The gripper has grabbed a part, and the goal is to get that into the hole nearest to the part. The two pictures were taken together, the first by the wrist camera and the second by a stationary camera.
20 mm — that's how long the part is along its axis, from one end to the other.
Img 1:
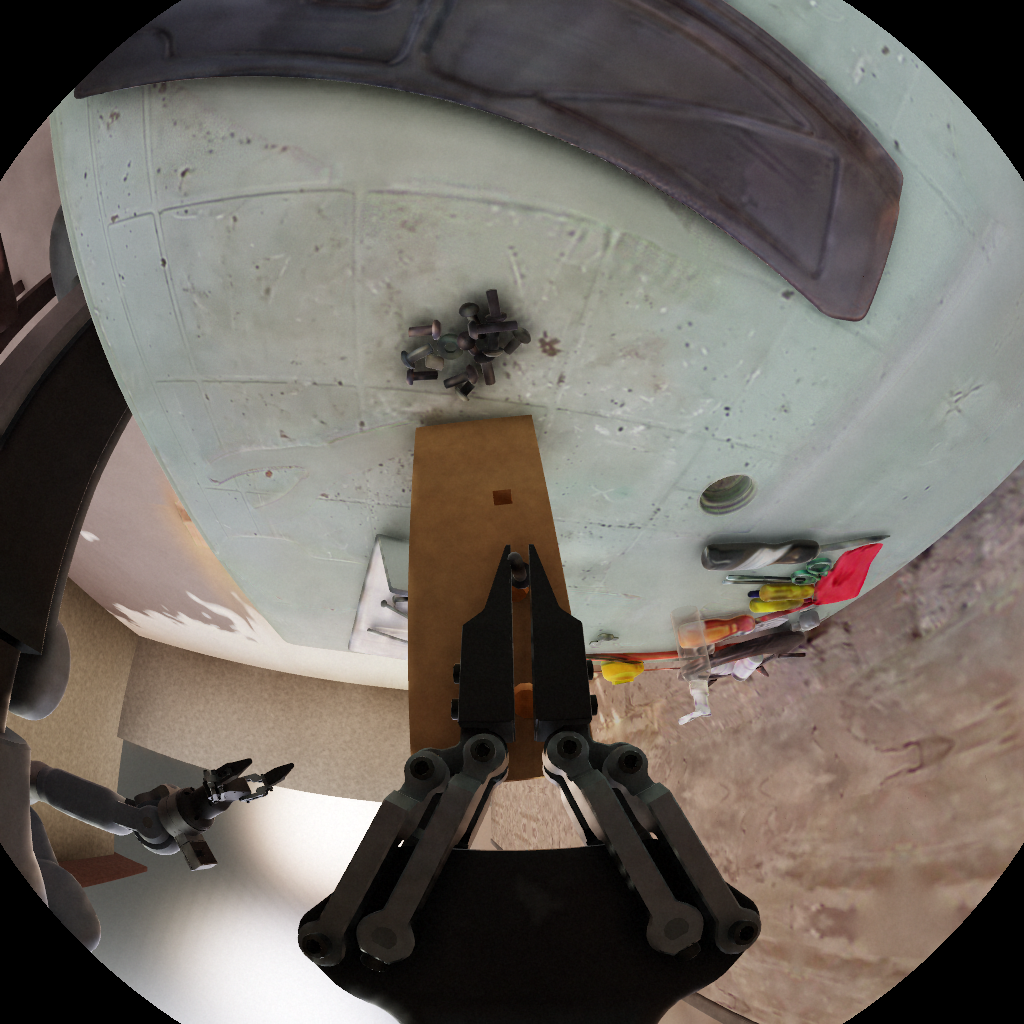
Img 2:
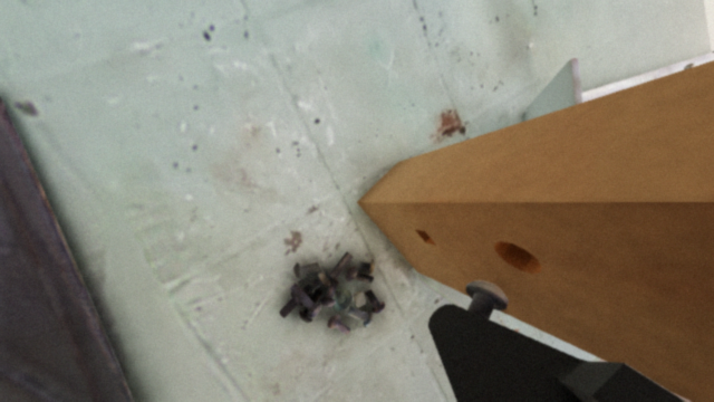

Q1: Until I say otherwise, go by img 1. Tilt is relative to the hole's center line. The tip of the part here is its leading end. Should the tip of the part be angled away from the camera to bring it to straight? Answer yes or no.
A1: no
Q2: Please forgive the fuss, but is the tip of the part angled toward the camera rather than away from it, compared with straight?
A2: No
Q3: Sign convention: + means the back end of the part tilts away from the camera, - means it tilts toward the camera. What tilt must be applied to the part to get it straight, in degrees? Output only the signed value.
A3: +12.9
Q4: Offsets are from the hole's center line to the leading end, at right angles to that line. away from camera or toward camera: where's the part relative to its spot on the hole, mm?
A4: toward camera, 2 mm
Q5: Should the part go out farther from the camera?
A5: Yes
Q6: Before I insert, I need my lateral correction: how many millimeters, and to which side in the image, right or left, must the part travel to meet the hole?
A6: 3 mm, left
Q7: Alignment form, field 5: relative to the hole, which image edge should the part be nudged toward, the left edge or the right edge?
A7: Left edge
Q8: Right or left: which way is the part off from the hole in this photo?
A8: It's off to the right.
